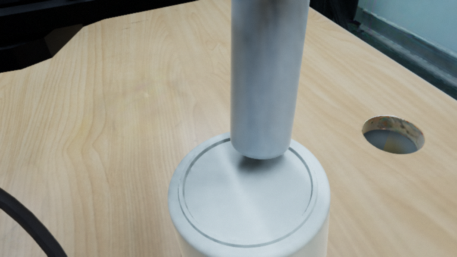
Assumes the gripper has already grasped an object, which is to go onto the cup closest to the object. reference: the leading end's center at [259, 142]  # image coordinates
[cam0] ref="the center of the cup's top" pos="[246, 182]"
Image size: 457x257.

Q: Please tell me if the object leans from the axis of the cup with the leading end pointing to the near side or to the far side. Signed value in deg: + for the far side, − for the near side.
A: -9
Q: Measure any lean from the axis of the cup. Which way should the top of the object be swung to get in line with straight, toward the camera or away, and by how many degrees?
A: Toward the camera, 9°
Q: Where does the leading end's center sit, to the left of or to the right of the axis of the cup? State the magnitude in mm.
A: Right, 6.4 mm
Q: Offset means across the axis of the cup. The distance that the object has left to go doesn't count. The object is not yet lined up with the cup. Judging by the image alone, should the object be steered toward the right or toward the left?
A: Toward the left
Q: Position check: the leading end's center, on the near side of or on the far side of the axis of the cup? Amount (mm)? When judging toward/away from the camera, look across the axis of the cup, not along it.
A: Far side, 11.5 mm
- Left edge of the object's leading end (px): [230, 141]
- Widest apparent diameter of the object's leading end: 59 px
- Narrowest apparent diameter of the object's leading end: 34 px
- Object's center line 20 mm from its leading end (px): [262, 98]
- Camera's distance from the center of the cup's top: 12.3 cm
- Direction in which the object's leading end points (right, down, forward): [0.00, 0.84, 0.54]
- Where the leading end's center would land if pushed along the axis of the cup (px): [260, 159]
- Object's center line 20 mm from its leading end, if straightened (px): [258, 103]
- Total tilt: 11 degrees
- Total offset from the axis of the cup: 13.2 mm
